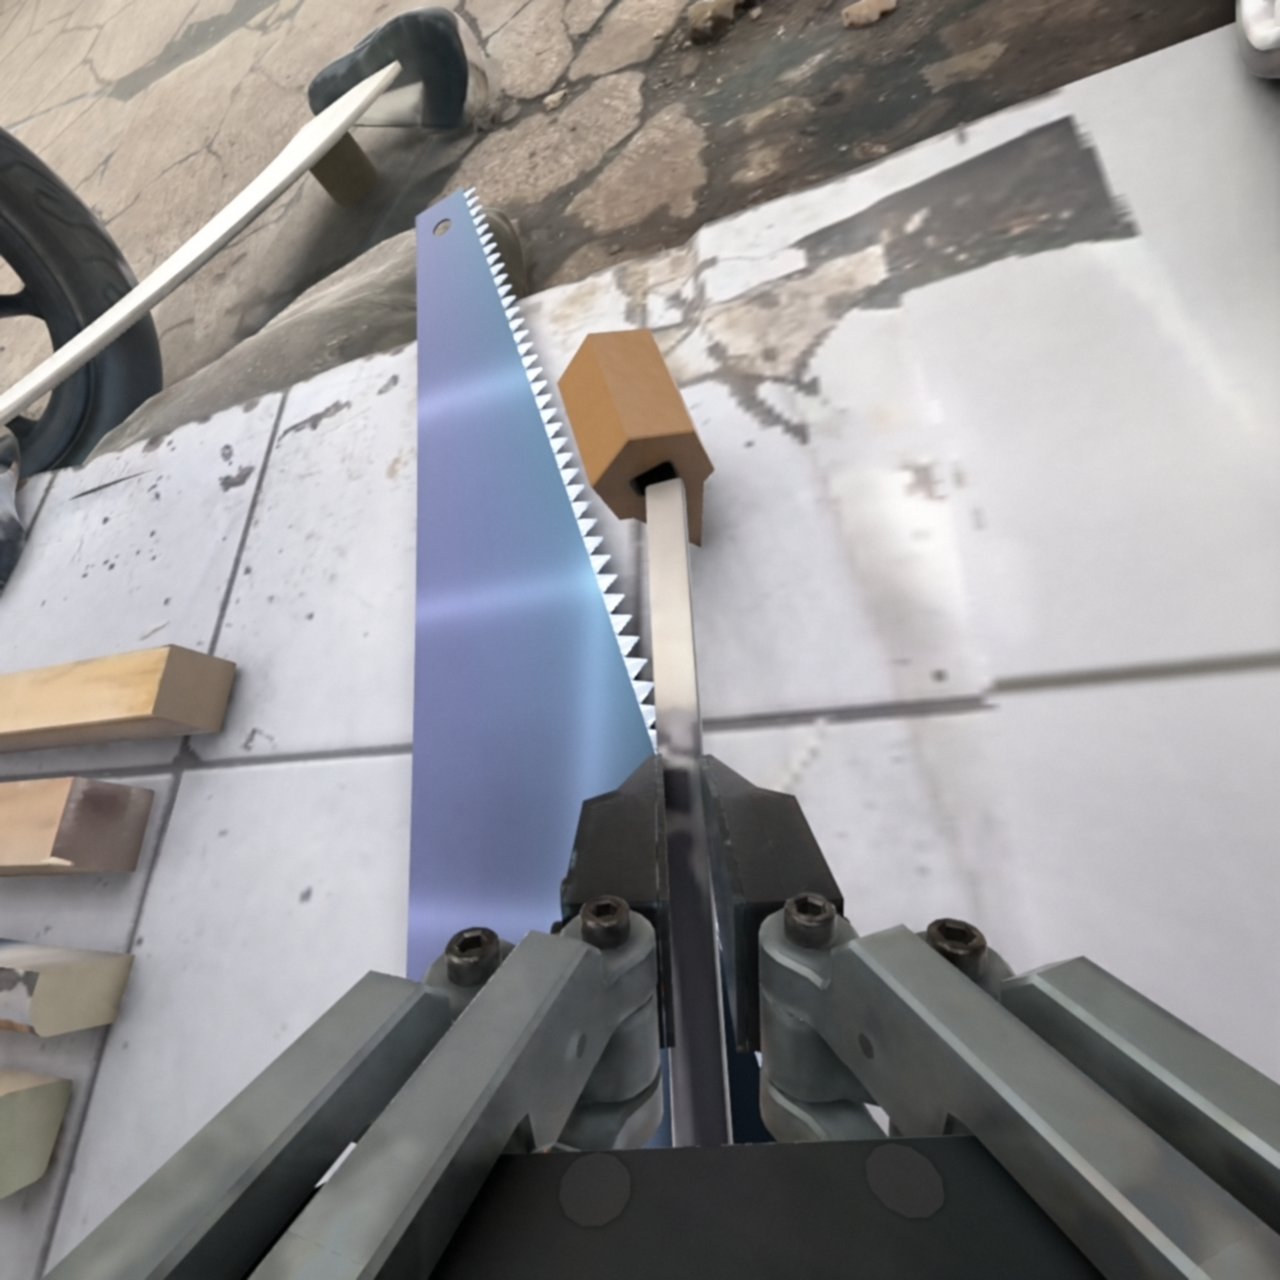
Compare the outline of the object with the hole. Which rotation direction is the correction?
Counterclockwise

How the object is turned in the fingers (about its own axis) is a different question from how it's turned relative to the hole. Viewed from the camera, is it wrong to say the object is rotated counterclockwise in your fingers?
No

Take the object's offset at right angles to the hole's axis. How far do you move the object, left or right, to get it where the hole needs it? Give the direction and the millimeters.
1.7 mm left

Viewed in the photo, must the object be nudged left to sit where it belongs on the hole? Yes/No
Yes

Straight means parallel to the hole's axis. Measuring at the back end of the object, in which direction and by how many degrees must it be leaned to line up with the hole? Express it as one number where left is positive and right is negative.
-14°

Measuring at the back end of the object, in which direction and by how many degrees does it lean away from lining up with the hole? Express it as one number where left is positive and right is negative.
+14°

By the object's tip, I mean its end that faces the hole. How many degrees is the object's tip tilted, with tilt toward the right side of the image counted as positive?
14°
